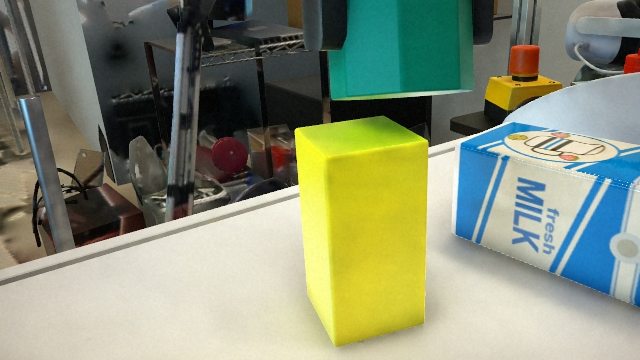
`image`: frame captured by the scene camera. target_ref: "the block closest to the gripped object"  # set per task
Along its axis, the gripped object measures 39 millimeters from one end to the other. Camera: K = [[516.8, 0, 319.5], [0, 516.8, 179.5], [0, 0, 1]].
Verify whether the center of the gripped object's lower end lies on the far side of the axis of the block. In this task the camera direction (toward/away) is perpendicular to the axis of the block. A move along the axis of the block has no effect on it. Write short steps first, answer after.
Bottom at (401, 95), block at (357, 133)
Gap along the axis ≈ 8.8 mm
Pushed straight on, it lands at (401, 125)
Its miss has a component of 6.6 px away from the camera
Scale that way ≈ 1.02 px/mm
Offset = 6.6 / 1.02 = 6.5 mm
=> yes
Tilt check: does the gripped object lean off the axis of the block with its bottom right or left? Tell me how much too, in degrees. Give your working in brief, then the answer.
Bottom at (401, 95)
20 mm back along its center line: (398, 23)
If it were straight, that would be at (401, 22)
The difference has a component of 2.3 px left
At about 3.68 px/mm, that's 2.3 / 3.68 = 0.6 mm
Its tail end leans asin(0.6 / 20) = 2° that way, so its bottom points right
=> 2 degrees right
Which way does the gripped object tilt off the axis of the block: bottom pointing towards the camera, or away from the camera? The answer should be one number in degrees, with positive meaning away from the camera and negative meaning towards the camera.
-15
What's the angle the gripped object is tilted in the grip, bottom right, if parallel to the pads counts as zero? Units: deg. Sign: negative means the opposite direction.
-1
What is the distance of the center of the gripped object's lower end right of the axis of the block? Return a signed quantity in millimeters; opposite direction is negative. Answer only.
12.6
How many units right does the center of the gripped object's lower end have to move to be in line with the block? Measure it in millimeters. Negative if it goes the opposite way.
-12.6
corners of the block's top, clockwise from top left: (292, 127), (384, 114), (430, 139), (323, 157)
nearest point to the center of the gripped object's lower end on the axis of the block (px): (356, 102)
